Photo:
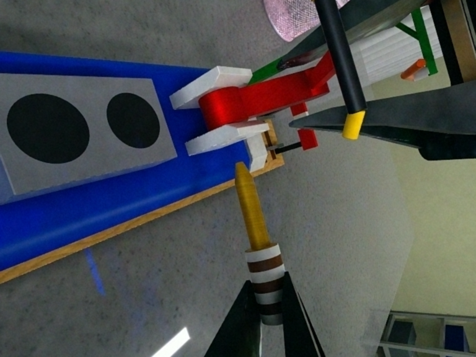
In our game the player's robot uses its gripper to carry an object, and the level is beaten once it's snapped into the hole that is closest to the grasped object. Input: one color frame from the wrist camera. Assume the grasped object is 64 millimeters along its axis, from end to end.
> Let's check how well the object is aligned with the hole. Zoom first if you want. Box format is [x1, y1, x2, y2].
[180, 120, 300, 240]
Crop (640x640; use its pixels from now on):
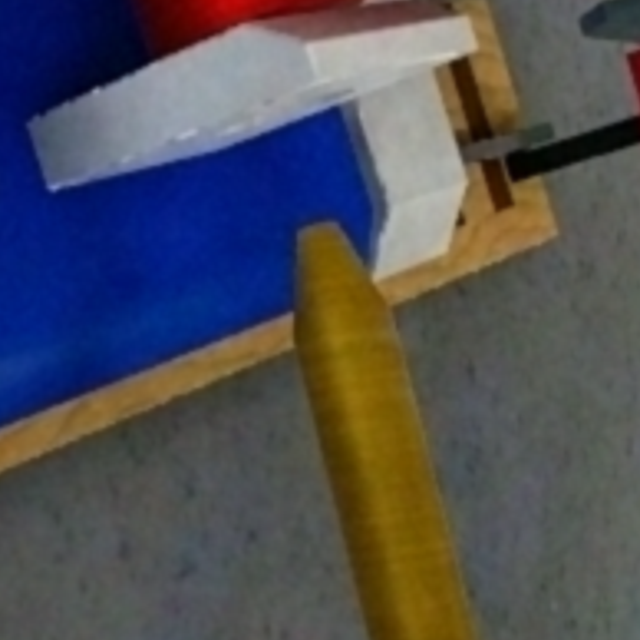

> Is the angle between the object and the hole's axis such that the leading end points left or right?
Right

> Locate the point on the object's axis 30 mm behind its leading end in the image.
[414, 607]

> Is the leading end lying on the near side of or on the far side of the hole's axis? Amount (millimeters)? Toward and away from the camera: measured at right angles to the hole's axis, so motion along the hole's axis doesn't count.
Unclear from this view: somewhere between 17.0 mm to the near side and 1.0 mm to the far side. I'd look again from closer, or from another side.

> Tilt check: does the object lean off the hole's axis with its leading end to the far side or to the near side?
Far side

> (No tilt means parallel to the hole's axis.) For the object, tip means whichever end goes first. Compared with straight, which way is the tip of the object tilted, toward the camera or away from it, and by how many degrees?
Away from the camera, 10.6°

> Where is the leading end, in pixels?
[317, 227]

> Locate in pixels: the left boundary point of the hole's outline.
[225, 128]

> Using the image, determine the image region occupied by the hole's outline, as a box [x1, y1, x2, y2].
[226, 90, 347, 128]

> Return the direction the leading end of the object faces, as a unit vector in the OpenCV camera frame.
[-0.25, -0.96, 0.12]

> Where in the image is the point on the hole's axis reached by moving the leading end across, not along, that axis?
[322, 225]

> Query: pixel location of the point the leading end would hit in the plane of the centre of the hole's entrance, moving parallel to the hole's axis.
[281, 109]

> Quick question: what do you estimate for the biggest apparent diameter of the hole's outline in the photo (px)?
127 px

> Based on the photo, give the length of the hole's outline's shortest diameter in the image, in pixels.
8 px
